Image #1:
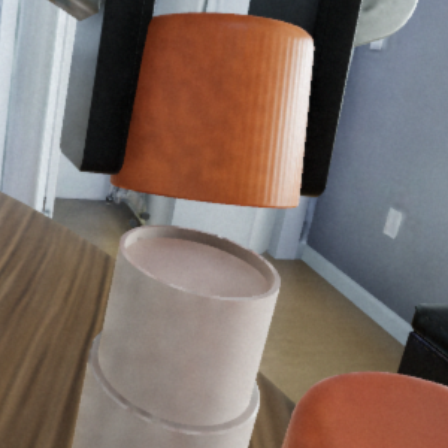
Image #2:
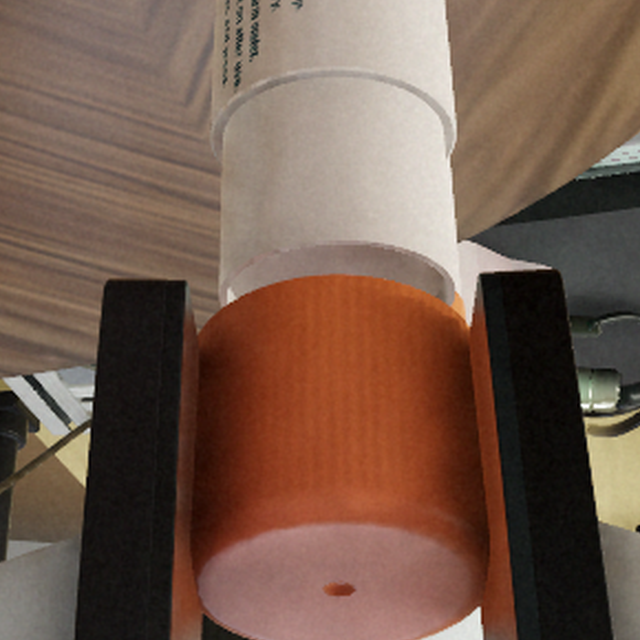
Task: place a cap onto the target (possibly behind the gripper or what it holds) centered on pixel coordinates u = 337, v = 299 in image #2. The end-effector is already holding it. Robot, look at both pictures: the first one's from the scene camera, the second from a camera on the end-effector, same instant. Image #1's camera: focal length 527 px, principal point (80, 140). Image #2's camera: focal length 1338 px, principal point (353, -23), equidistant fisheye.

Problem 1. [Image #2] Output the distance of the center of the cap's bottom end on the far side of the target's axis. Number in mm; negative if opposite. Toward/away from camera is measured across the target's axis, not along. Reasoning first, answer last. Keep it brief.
Image #2: leading end at (335, 367), target at (337, 299)
Image #1: leading end at (200, 193), target at (198, 257)
Let g be the gap along the axis, d the offset away from image #2's camera, and s the offset to the right in image #2
s ≈ -0.3 mm
In image #2 it looks 6.6 mm out along the axis: 0.89 g + 0.45 d = 6.6
In image #1 it looks 9.3 mm out along the axis: 0.92 g - 0.35 d + 0.18 s = 9.3
Solving: g = 9.0 mm, d = -3.1 mm
So: -3.1
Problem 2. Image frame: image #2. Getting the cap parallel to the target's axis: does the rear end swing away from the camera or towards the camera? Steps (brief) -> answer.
If it were straight, the cap would be seen about 66° from end-on
It's seen about 52° from end-on
Its rear end leans 66 - 52 = 14° towards the camera, so its leading end points away from the camera
So: Away
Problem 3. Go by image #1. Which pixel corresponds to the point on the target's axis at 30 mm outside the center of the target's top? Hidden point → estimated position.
(243, 58)
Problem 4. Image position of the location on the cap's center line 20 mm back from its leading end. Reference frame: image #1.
(214, 62)
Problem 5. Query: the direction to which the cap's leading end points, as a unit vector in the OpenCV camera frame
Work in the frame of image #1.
[-0.11, 0.99, 0.00]
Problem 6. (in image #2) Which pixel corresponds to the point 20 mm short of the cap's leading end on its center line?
(339, 546)
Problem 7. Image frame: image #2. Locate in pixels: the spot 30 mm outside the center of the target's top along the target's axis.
(345, 586)
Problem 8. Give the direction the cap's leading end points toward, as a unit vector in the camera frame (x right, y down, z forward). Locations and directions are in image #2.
[-0.02, -0.58, 0.81]
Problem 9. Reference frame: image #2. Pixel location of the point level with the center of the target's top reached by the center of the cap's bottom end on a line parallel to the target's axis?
(334, 284)
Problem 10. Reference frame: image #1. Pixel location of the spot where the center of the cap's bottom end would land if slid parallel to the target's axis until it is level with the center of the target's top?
(188, 247)
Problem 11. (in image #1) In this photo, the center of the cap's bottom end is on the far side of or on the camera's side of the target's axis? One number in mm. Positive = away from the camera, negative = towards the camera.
+2.8
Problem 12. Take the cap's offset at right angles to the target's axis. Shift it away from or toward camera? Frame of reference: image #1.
Toward
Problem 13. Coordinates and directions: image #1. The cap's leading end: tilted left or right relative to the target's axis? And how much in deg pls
Right, 6 deg
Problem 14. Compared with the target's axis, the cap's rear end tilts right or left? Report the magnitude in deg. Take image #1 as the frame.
Left, 6 deg
